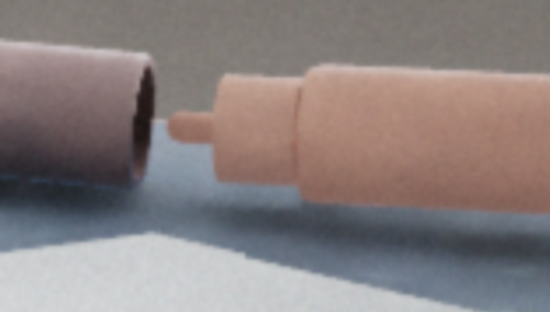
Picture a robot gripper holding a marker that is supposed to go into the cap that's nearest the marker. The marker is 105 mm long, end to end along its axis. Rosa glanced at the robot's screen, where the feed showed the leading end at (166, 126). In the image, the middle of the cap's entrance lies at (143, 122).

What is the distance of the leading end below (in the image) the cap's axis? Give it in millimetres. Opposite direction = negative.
+0.1

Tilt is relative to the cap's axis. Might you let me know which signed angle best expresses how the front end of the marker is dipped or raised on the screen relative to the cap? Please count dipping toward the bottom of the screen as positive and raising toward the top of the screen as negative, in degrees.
+3°

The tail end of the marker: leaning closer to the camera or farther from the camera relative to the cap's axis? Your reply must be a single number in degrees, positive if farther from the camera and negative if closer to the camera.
-4
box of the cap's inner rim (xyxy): [132, 65, 153, 180]
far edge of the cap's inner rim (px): (152, 123)
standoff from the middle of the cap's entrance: 2.0 mm
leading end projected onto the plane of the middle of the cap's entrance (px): (143, 124)
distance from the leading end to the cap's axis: 0.2 mm
